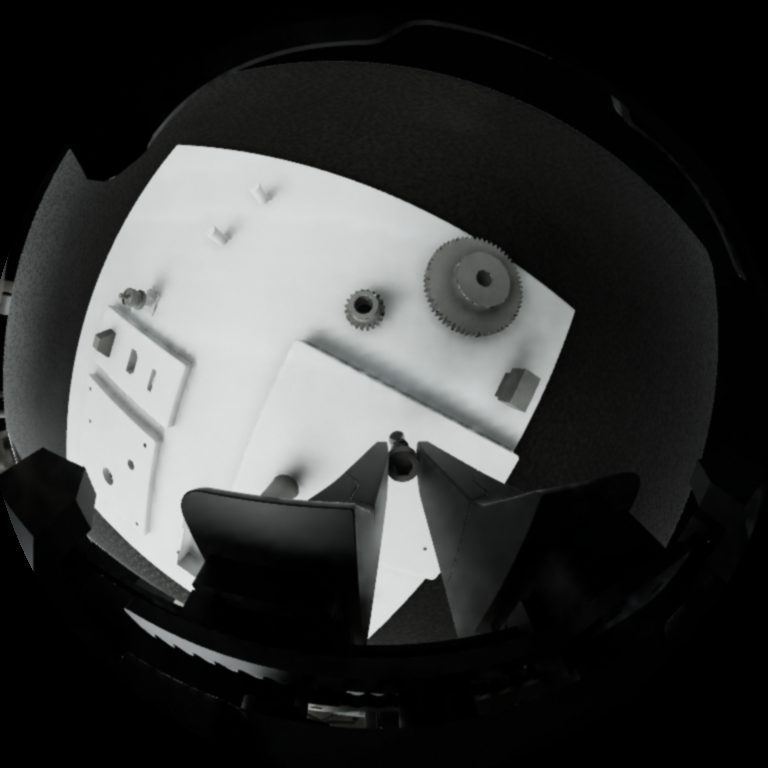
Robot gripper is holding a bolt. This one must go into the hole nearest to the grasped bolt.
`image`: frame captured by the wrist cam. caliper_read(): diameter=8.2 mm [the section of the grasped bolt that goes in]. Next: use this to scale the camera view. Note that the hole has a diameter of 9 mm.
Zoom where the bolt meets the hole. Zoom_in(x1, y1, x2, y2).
zoom_in(340, 390, 440, 490)
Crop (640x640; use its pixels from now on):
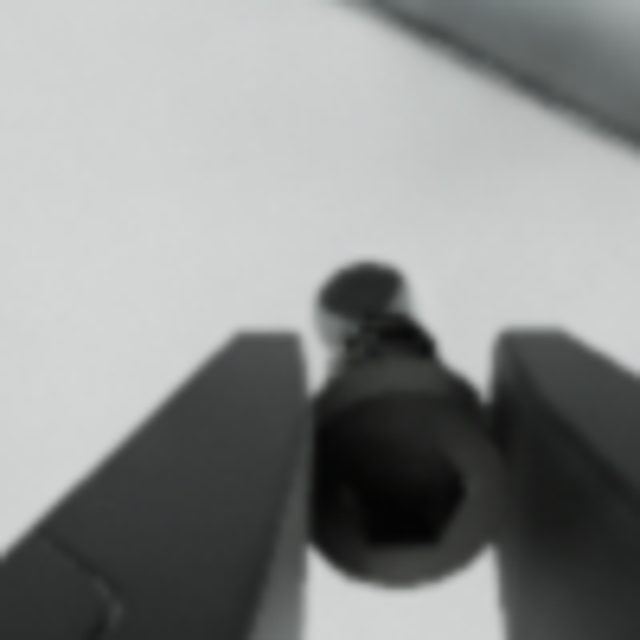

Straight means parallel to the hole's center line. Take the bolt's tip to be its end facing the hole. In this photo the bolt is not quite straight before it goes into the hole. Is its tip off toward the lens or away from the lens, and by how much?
Away from the lens, 2°

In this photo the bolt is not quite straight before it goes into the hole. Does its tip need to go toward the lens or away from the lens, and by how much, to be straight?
Toward the lens, 2°

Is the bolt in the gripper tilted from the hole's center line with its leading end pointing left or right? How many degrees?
Right, 2 degrees

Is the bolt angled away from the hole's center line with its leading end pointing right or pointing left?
Right

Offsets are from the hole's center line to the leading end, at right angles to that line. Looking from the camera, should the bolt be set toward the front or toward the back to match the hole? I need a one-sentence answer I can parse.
It should be set toward the back.

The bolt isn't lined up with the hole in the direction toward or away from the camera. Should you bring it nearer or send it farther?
Farther

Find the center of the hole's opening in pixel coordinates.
(367, 313)

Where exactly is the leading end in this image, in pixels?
(383, 362)

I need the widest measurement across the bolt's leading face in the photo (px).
111 px

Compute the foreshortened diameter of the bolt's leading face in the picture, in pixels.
105 px

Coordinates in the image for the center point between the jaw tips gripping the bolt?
(374, 410)

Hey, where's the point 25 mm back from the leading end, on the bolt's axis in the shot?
(400, 474)

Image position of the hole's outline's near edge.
(352, 264)

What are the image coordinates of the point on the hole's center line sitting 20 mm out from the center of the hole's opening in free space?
(389, 384)

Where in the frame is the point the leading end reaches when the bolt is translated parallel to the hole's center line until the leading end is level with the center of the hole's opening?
(362, 293)
